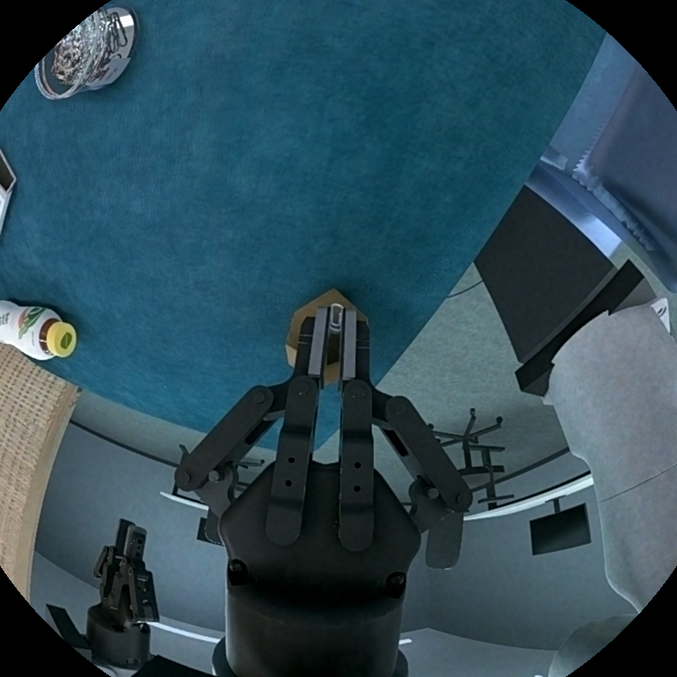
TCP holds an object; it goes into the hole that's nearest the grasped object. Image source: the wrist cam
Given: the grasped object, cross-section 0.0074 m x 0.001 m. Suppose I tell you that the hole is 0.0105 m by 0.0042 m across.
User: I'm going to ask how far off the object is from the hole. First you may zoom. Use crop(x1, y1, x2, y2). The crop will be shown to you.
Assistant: crop(290, 280, 390, 380)
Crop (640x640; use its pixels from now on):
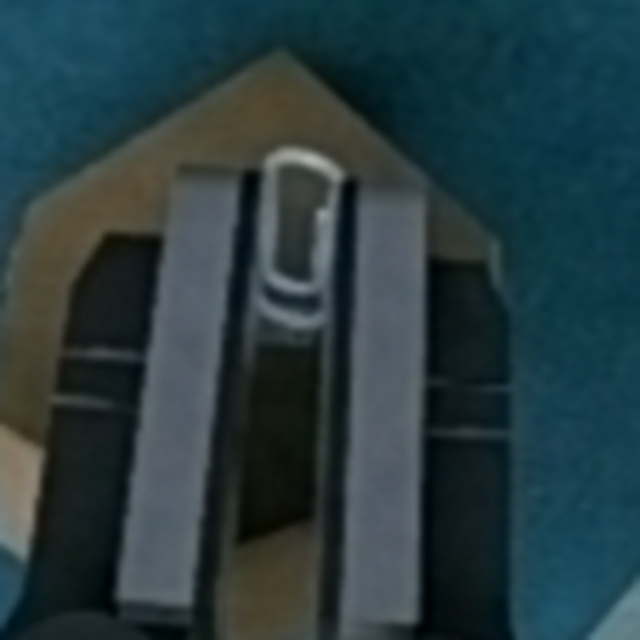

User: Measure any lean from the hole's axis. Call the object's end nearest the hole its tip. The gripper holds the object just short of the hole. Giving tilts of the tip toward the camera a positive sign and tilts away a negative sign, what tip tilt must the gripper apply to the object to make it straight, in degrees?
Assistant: +16°

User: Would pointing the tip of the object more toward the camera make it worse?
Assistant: No

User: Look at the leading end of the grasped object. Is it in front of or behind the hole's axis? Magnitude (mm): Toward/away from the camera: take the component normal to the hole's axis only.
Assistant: in front, 5.1 mm

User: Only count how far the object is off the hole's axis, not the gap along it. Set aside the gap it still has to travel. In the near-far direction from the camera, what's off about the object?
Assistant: It's too near the camera.

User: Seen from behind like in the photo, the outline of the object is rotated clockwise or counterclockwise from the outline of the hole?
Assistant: clockwise
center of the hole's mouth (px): (247, 321)
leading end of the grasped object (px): (289, 322)
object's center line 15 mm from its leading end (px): (294, 238)
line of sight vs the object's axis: 27 deg
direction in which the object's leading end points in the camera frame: [-0.04, 0.43, 0.90]
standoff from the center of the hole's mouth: 5.5 mm
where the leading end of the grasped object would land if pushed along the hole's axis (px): (287, 363)
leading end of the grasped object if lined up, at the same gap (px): (248, 280)
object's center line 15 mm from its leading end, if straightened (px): (295, 199)
